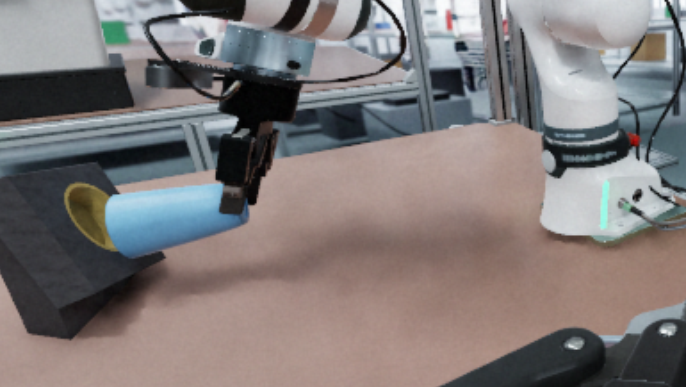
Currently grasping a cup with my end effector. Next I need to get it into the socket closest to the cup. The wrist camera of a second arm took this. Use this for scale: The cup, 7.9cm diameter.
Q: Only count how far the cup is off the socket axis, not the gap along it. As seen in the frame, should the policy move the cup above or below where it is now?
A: Above
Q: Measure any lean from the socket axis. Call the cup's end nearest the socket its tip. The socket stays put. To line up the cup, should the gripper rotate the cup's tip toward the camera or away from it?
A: Rotate the tip 3° away from the camera.
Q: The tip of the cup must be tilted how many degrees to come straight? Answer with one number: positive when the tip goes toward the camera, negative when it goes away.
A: -3°
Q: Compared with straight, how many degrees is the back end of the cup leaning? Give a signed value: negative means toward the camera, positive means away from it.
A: +3°
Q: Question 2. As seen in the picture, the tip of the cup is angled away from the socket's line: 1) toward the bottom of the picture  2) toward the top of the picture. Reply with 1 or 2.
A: 2
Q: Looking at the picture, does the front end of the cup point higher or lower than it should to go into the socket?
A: higher
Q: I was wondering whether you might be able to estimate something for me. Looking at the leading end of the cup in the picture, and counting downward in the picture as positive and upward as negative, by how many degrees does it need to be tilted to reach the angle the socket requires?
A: +14°
